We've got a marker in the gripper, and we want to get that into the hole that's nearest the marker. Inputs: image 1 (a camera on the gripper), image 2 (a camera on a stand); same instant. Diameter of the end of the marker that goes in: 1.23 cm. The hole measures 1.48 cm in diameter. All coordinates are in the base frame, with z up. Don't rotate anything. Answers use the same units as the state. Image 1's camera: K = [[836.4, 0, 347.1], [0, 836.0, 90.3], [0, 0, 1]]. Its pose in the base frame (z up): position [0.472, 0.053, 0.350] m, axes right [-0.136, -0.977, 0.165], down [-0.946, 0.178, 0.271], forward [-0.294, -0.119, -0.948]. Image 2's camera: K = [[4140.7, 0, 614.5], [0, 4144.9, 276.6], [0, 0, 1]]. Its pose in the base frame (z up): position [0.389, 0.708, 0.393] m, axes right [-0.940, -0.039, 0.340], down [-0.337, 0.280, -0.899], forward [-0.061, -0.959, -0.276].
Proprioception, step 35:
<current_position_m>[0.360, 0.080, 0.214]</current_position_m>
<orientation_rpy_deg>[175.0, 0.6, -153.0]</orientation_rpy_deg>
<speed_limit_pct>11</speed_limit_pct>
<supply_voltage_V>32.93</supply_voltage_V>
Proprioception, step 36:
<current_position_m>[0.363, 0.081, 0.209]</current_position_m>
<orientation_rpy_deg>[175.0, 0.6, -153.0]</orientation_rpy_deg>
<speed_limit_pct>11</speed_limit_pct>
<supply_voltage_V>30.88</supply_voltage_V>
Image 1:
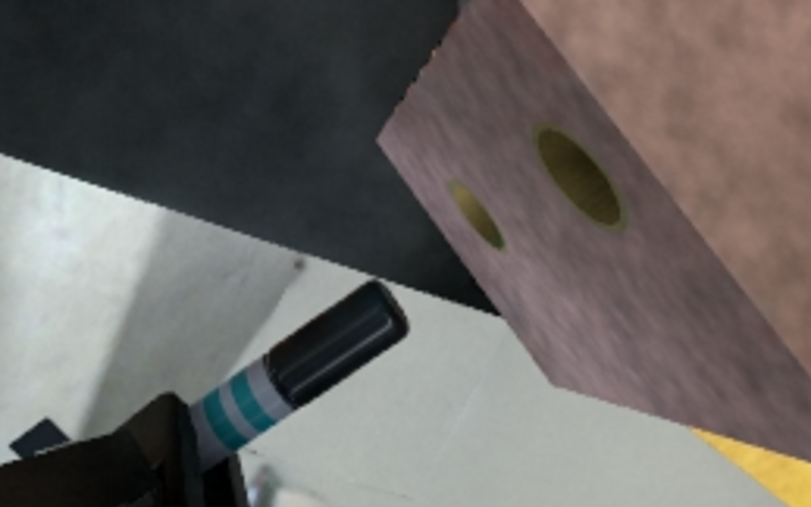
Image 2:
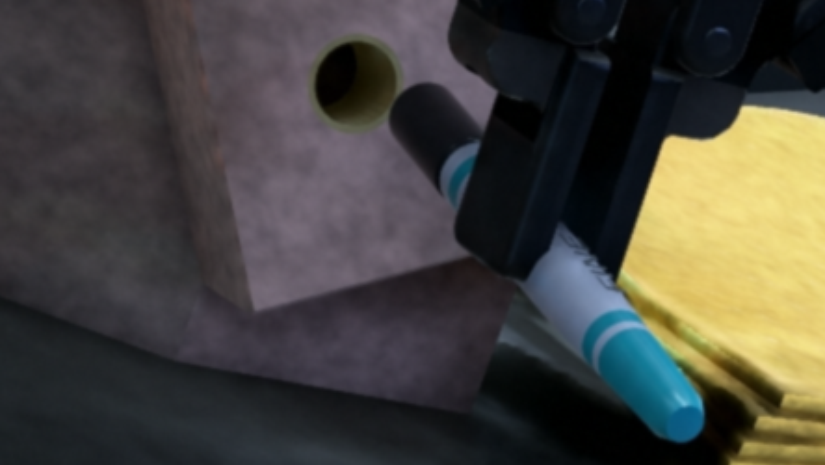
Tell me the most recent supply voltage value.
30.88 V
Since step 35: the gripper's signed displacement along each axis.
[0.003, 0.001, -0.005]
